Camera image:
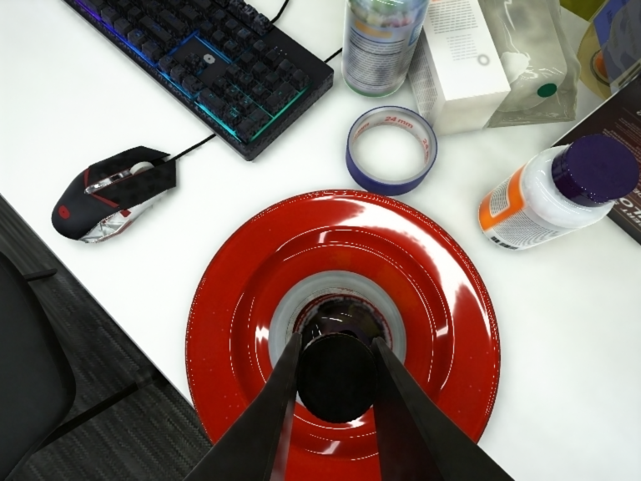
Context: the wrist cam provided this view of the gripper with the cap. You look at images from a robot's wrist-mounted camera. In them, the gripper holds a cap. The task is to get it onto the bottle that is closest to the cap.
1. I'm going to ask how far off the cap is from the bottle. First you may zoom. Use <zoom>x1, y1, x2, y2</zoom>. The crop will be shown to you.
<zoom>280, 310, 410, 440</zoom>
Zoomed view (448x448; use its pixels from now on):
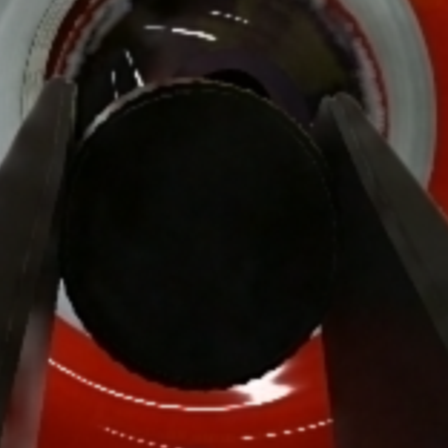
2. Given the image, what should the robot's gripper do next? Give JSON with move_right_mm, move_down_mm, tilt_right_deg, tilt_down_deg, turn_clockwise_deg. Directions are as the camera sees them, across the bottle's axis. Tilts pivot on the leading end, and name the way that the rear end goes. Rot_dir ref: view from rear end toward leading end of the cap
{"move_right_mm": 7.3, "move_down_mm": -5.4, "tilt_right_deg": -3, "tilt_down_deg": 2, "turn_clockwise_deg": 0}
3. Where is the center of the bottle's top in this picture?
[231, 130]
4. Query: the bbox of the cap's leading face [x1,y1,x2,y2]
[62, 78, 311, 343]
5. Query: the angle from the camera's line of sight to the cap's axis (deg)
6.9
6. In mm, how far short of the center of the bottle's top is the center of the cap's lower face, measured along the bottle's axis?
Hard to tell when looking along the axis: roughly 26 to 44 mm. A look from the side would settle it.
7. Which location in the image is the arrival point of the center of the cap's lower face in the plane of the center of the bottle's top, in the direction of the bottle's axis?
[180, 171]
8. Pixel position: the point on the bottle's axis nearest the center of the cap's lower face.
[253, 153]
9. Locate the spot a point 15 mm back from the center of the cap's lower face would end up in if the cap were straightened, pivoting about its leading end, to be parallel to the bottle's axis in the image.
[191, 228]
